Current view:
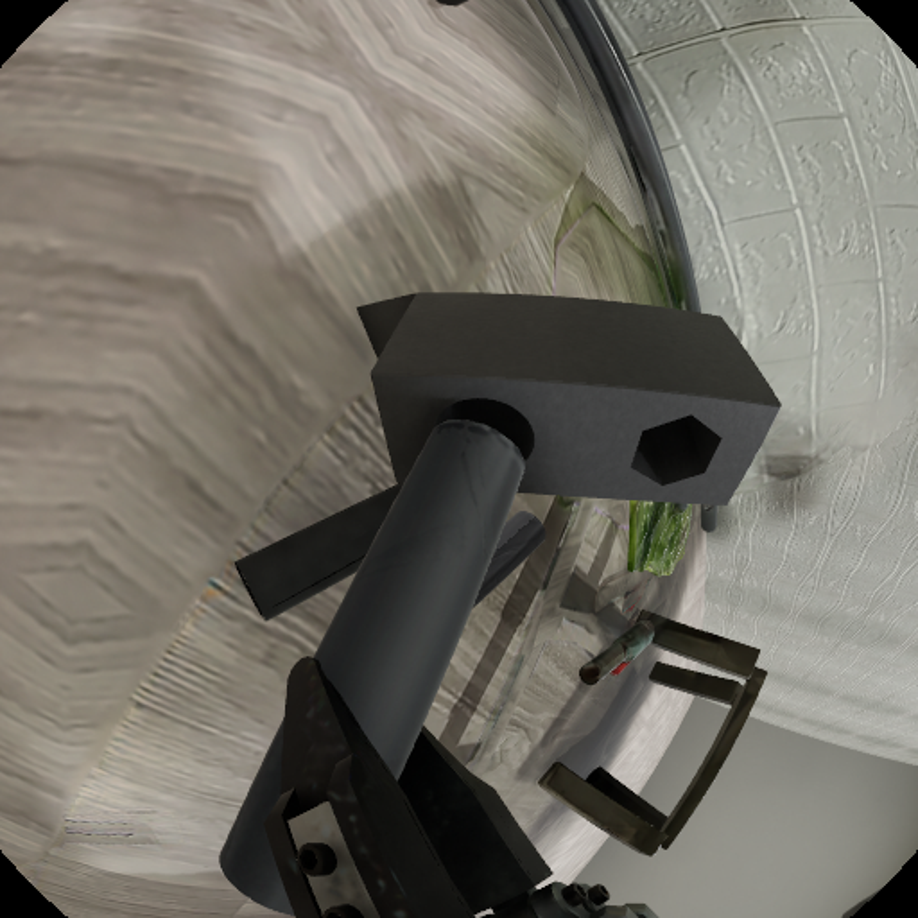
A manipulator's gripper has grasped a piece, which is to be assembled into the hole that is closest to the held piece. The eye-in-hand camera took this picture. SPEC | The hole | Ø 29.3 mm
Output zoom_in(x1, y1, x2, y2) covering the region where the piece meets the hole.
zoom_in(210, 360, 670, 820)
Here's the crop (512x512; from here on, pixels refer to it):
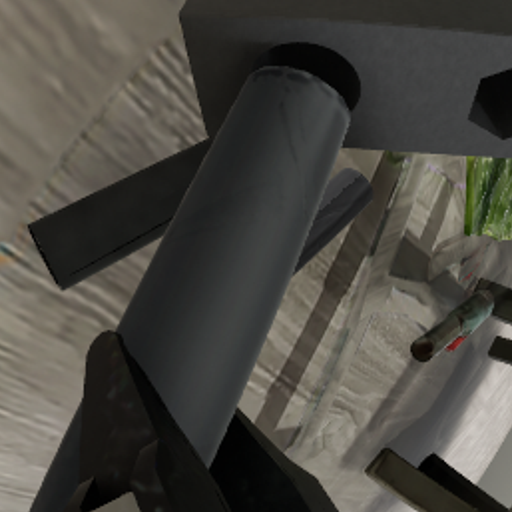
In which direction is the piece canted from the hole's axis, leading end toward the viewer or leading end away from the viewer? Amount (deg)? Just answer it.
10° toward
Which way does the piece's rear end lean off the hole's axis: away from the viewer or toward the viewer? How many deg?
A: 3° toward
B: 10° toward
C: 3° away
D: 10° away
D
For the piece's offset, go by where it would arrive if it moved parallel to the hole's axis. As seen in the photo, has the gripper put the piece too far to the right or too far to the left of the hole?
It has put it too far to the left.
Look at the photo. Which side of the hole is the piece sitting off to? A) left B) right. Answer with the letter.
A
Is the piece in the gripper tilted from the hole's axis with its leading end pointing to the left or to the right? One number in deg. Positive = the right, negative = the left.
12
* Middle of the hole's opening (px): (303, 87)
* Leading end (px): (297, 104)
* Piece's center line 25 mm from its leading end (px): (258, 188)
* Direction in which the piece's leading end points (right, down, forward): [0.37, -0.77, 0.53]
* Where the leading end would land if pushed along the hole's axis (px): (299, 90)
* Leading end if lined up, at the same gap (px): (301, 101)
